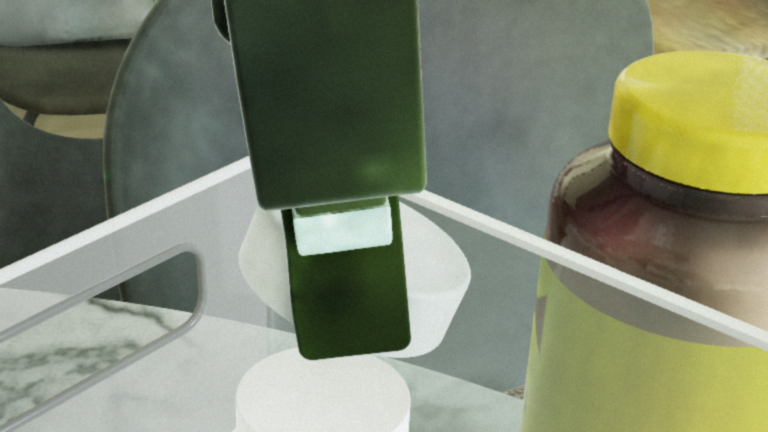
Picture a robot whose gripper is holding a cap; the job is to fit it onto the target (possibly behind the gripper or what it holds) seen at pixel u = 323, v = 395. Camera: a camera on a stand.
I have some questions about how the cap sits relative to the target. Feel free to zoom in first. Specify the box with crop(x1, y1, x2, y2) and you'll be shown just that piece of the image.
crop(190, 92, 530, 432)
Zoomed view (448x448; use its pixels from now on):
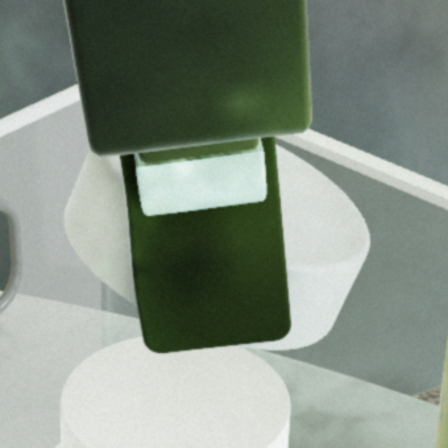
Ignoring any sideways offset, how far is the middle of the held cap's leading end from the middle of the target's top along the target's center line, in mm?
36.0 mm
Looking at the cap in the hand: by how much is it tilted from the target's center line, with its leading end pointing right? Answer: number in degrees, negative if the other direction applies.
-20
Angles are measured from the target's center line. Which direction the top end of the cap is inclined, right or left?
It is inclined to the right.
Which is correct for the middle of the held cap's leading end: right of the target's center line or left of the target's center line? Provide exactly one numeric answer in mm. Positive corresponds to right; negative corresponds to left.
3.6
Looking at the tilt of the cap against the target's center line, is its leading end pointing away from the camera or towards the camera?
towards
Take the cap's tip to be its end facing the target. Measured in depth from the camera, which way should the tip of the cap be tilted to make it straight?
Away from the camera
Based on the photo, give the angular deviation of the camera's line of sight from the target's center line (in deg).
53
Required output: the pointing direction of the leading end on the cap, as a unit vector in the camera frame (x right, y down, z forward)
[-0.38, 0.84, 0.38]
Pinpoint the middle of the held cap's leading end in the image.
(200, 263)
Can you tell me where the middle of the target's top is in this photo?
(175, 399)
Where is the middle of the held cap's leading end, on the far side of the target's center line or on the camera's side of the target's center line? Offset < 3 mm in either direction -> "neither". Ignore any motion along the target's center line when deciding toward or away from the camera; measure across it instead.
camera's side
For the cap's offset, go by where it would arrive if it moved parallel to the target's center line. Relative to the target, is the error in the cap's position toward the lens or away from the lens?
Toward the lens
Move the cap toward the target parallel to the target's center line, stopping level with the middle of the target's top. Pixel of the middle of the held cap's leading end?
(194, 440)
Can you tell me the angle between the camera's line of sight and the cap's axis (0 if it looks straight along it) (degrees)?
64
